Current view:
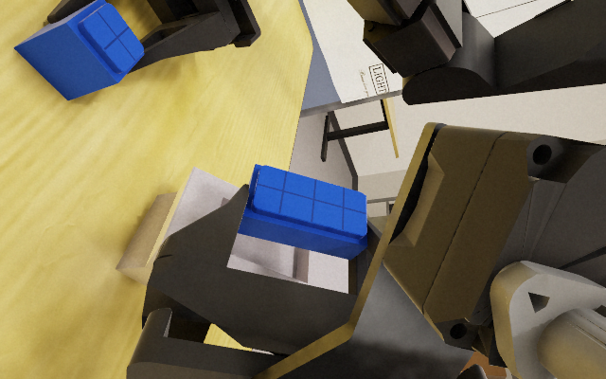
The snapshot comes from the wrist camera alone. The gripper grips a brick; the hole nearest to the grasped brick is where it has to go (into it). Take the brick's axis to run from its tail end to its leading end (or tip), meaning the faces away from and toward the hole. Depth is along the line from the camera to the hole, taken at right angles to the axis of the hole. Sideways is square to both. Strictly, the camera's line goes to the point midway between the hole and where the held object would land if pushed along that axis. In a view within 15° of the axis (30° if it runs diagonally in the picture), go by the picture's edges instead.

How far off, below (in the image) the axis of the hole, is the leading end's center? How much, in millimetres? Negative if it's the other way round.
4.3

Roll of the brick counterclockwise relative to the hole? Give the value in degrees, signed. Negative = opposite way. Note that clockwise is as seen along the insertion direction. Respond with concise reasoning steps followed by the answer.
Across its leading end, its midline runs from (242, 207) to (351, 234)
Matched to the hole, that would run from (242, 206) to (351, 235)
So it's rolled about 1° counterclockwise
So: 1

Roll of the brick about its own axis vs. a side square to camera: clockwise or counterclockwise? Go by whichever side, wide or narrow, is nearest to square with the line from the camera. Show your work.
Across its leading end, its midline runs from (242, 207) to (351, 234)
Square to the camera, that would run from (251, 189) to (347, 254)
So it's rolled about 23° counterclockwise
So: counterclockwise

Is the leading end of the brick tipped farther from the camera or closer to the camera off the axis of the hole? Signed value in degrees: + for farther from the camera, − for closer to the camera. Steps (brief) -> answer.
If it were straight, the brick would be seen about 47° from end-on
It's seen about 33° from end-on
Its tail end leans 47 - 33 = 14° closer to the camera, so its leading end points farther from the camera
So: 14

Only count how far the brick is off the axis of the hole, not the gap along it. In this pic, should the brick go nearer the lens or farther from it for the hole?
Farther

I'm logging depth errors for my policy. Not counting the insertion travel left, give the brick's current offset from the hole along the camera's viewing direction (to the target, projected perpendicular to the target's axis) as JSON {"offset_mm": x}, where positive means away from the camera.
{"offset_mm": -4.9}
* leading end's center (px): (299, 221)
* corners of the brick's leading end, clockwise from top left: (248, 183), (351, 211), (351, 260), (236, 233)
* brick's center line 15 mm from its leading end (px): (307, 208)
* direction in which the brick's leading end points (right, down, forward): [-0.32, 0.53, 0.78]
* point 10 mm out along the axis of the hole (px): (273, 233)
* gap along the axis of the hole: 37.6 mm
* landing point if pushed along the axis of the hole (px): (265, 249)
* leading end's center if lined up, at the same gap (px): (298, 211)
